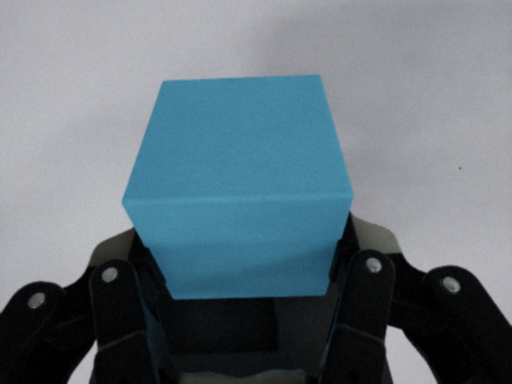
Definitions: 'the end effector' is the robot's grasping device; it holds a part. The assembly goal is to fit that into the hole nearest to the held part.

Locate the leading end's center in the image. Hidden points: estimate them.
(249, 233)
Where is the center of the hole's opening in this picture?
(208, 281)
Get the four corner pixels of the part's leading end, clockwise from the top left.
(190, 186), (307, 182), (326, 296), (172, 300)
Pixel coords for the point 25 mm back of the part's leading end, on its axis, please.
(245, 197)
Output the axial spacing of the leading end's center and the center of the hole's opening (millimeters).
21.6 mm
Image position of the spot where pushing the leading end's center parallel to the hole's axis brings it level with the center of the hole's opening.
(250, 259)
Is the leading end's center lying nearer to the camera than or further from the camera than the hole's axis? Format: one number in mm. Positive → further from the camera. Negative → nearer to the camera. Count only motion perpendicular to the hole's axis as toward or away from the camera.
+7.7
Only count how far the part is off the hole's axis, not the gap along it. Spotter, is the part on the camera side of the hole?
No
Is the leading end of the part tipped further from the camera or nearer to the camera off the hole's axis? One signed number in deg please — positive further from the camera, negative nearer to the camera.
+1
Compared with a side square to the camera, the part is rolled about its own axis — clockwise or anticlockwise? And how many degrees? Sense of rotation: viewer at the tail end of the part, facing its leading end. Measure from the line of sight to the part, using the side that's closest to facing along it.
Clockwise, 4 deg
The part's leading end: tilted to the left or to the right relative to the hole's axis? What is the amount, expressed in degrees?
Right, 1 deg
